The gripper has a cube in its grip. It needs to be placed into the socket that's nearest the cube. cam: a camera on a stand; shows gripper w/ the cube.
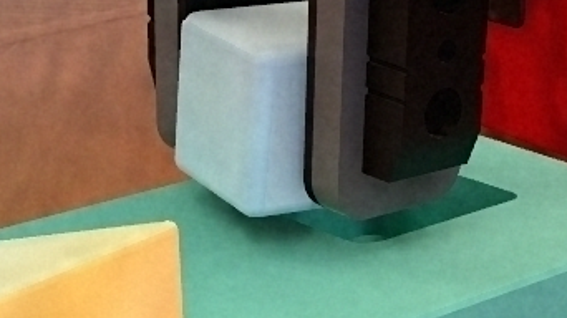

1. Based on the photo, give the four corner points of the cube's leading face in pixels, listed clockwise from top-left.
(168, 168), (338, 145), (426, 196), (248, 223)

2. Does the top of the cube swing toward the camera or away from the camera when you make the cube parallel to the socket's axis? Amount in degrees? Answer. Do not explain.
0°

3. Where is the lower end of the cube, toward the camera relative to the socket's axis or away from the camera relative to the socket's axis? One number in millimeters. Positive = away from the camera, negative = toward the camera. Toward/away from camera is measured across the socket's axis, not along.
-8.3

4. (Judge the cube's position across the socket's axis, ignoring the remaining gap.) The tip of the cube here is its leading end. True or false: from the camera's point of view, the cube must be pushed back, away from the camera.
True

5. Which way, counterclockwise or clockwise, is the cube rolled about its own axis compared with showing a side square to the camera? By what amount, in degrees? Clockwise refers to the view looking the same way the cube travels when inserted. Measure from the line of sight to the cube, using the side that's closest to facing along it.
Counterclockwise, 27°

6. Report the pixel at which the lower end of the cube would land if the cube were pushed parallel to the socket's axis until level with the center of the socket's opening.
(297, 212)

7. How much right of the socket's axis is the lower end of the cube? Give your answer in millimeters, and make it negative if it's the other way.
-10.3

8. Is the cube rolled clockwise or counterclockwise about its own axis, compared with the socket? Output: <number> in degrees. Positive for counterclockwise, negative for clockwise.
-14

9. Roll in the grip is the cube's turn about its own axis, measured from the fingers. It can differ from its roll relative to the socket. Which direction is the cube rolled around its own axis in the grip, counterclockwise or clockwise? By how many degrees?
Clockwise, 14°

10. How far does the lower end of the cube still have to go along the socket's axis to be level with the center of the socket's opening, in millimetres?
4.4 mm

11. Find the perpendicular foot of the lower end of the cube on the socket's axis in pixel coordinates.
(371, 164)

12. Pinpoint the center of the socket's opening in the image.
(371, 193)

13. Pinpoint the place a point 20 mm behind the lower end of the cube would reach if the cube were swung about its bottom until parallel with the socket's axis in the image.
(296, 38)

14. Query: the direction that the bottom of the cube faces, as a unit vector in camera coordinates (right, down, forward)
[-0.06, 0.92, 0.38]

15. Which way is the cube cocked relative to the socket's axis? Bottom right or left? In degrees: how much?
Left, 1°

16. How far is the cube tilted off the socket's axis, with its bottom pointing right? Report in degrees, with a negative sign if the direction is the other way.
-1
